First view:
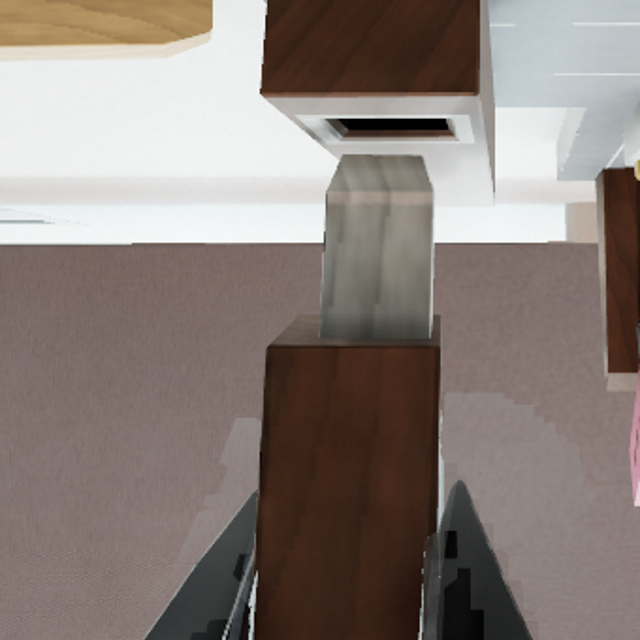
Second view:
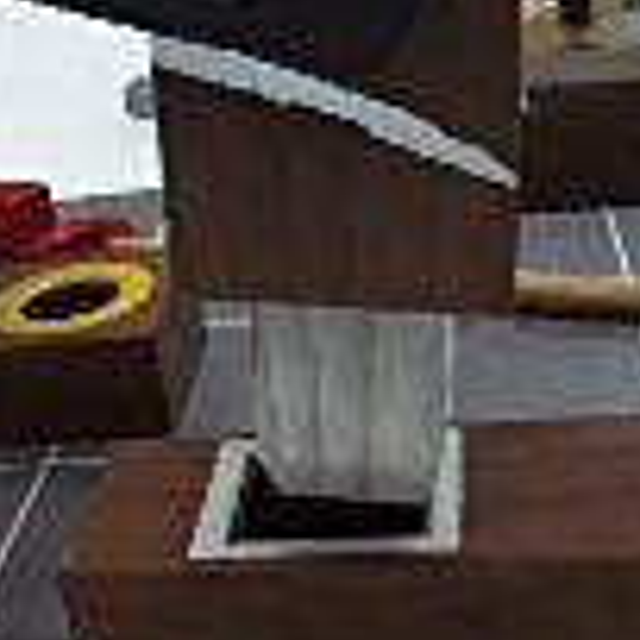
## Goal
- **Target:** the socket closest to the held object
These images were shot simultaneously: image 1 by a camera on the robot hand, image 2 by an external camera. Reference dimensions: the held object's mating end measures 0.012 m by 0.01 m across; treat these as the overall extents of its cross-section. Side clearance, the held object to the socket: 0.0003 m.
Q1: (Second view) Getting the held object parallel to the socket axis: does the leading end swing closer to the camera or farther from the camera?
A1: Closer

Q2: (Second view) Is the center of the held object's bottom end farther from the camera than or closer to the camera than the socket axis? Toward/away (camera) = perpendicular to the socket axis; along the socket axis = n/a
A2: Closer

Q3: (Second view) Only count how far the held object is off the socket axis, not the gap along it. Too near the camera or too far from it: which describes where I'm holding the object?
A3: Too near the camera.

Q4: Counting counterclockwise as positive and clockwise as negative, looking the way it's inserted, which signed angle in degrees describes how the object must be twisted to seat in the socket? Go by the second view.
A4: 3°

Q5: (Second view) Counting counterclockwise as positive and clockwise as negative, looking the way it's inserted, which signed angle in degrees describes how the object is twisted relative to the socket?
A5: -3°

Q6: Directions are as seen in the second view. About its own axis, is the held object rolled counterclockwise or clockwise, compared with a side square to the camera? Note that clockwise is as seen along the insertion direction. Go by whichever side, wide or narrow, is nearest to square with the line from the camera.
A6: Clockwise

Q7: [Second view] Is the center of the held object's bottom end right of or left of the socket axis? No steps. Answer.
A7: Right

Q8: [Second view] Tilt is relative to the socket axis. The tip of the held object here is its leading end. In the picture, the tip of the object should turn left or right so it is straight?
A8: right

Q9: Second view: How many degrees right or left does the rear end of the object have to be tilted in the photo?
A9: 6° left.
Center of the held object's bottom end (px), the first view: (384, 155)
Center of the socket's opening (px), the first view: (392, 130)
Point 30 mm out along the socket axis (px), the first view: (381, 476)
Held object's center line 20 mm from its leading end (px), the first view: (377, 373)
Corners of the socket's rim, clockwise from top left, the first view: (322, 119), (446, 118), (453, 140), (344, 140)
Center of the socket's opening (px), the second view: (332, 490)
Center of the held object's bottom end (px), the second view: (357, 469)
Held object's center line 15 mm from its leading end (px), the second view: (357, 264)
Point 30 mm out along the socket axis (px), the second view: (268, 67)
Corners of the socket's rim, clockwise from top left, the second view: (248, 454), (428, 445), (425, 531), (226, 539)
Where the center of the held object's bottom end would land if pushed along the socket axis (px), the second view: (360, 496)
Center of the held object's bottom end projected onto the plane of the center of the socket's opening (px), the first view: (385, 133)

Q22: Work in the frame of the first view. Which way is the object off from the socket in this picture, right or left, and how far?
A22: Left, 0.6 mm

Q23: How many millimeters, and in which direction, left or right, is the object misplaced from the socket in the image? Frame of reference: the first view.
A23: 0.6 mm, left
